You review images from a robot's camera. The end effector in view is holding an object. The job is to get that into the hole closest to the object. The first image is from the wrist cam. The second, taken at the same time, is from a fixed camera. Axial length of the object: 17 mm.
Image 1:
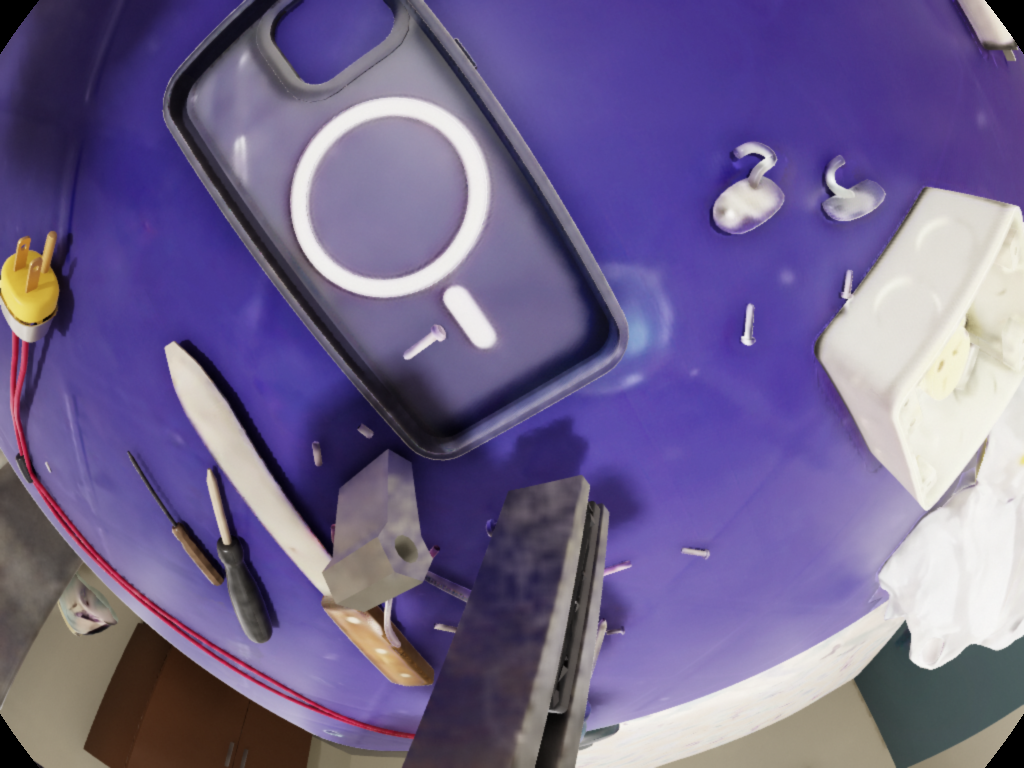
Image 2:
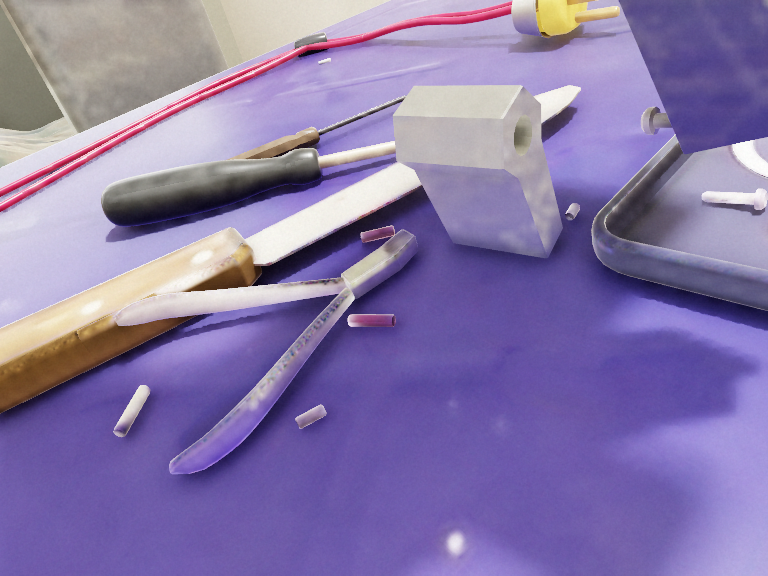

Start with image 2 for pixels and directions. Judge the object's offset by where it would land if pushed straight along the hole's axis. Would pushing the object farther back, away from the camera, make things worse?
No
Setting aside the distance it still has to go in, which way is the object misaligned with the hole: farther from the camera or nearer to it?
Nearer
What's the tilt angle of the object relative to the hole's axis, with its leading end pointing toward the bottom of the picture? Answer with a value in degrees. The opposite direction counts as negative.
3.1
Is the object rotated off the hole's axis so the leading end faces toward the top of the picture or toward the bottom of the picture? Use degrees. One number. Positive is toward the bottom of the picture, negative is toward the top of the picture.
3.1
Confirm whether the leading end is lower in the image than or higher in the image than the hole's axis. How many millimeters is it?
Higher, 3.7 mm
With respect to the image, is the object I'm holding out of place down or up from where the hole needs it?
up
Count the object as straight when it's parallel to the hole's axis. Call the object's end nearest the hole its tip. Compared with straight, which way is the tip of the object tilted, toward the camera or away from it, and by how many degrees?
Away from the camera, 9.4°
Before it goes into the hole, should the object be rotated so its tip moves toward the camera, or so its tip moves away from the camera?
It should be rotated so its tip moves toward the camera.
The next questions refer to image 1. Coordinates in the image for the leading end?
[489, 530]
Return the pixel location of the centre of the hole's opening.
[406, 548]
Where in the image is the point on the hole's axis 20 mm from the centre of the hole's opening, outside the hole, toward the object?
[455, 518]
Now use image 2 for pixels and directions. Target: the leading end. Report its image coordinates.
[645, 121]
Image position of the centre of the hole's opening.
[523, 135]
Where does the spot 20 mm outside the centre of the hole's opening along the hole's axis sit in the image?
[611, 139]
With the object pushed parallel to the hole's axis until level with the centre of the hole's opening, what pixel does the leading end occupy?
[510, 117]
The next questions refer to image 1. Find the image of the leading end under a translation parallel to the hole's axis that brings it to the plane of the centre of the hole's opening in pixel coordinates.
[415, 572]
